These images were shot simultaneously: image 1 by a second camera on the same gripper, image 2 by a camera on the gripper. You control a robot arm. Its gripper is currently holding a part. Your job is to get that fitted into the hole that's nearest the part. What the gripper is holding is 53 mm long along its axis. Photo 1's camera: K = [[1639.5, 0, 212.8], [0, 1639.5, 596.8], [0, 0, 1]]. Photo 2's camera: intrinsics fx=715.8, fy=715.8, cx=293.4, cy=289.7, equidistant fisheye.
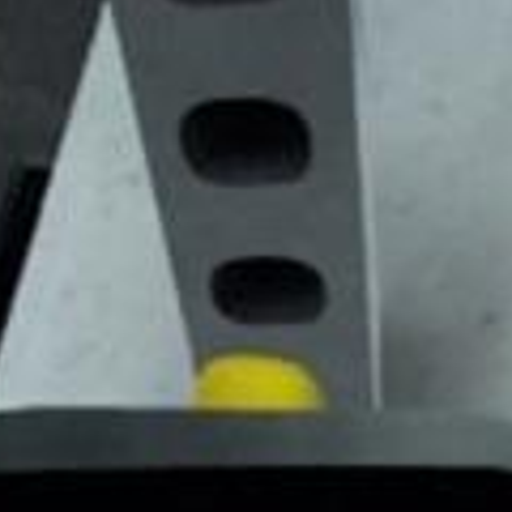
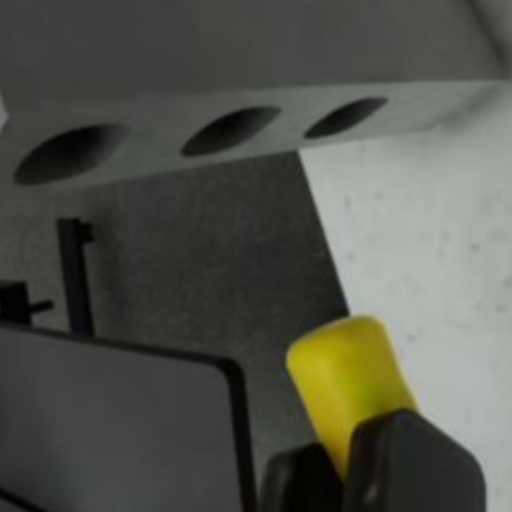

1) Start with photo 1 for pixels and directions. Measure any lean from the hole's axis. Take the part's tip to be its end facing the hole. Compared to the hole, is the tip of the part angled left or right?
Right.
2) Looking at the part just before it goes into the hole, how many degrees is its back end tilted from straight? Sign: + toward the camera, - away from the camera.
-3.7°
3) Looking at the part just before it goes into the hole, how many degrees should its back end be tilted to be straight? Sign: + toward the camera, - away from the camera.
+3.7°
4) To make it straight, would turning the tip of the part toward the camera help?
No
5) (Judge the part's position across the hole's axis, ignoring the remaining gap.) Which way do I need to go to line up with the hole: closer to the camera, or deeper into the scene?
Deeper into the scene.
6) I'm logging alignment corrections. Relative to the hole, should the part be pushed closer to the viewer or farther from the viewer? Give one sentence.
It should be pushed farther from the viewer.
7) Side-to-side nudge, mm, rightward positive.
-2.9 mm
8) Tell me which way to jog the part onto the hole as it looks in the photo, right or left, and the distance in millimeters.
Left, 2.9 millimeters
